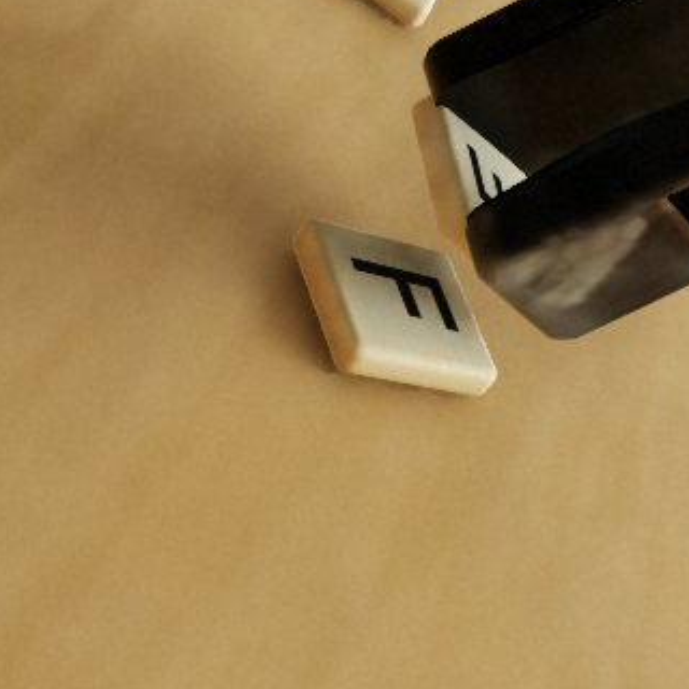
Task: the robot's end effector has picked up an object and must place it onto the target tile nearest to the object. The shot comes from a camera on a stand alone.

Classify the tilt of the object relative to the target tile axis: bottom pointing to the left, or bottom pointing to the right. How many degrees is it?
20 degrees left
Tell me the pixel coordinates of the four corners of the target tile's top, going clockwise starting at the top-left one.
(304, 210), (451, 250), (505, 378), (354, 348)
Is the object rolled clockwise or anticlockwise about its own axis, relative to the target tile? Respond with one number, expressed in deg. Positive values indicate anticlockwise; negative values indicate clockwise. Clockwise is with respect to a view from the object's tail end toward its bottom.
-5
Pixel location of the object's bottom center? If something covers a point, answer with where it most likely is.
(469, 212)
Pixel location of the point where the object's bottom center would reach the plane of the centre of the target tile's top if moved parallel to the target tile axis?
(434, 256)
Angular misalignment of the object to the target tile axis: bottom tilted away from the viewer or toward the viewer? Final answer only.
Toward
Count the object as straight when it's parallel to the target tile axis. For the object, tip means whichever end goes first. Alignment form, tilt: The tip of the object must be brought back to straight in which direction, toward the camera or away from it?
The tip must be brought back 9° away from the camera.
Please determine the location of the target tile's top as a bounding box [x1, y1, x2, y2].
[304, 210, 505, 378]
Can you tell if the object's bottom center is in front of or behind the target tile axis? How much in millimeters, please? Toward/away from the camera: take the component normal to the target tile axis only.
10 mm behind
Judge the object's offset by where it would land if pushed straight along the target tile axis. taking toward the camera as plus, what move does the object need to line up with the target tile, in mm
+10 mm
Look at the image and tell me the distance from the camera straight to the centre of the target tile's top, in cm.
17.5 cm
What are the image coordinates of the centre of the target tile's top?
(406, 296)
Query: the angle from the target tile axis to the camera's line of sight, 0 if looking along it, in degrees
57
